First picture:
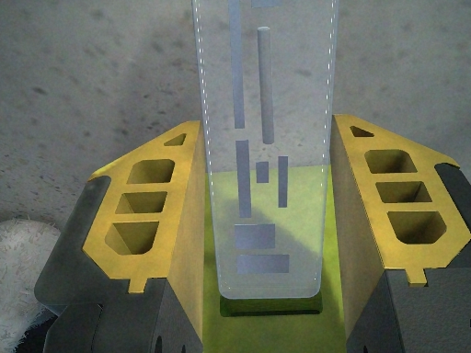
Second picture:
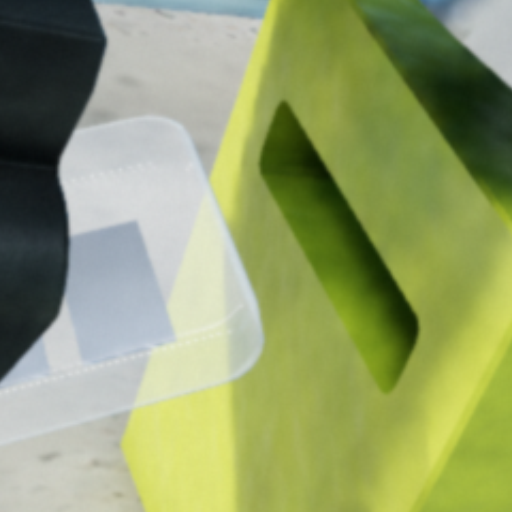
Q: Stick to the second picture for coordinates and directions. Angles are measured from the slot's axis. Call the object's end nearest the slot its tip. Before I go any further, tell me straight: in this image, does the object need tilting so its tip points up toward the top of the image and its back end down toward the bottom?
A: No
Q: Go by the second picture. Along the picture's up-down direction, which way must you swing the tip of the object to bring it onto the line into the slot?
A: Downward
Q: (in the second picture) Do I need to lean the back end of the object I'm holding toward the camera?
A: Yes.
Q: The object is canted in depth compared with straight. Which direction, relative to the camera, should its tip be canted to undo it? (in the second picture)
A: Away from the camera
